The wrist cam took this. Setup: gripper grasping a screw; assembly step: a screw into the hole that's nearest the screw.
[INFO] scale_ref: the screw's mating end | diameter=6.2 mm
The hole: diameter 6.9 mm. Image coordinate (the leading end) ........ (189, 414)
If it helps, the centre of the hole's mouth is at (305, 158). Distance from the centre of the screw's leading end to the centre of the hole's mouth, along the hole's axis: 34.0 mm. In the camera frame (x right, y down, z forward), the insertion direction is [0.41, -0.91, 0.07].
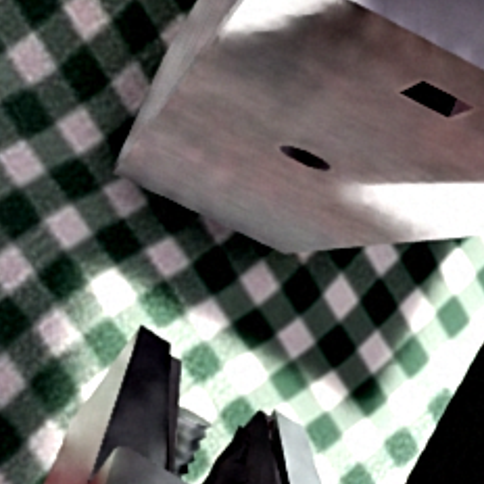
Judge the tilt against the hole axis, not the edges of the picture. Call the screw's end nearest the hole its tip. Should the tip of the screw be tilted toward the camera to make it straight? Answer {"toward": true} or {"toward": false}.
{"toward": false}

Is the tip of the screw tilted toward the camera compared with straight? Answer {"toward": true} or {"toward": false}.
{"toward": true}
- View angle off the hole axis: 77°
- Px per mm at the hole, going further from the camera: 1.9

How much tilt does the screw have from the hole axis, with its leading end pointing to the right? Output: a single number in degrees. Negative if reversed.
3
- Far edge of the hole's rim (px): (302, 163)
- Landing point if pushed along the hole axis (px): (301, 161)
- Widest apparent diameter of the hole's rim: 57 px
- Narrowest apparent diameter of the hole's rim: 13 px
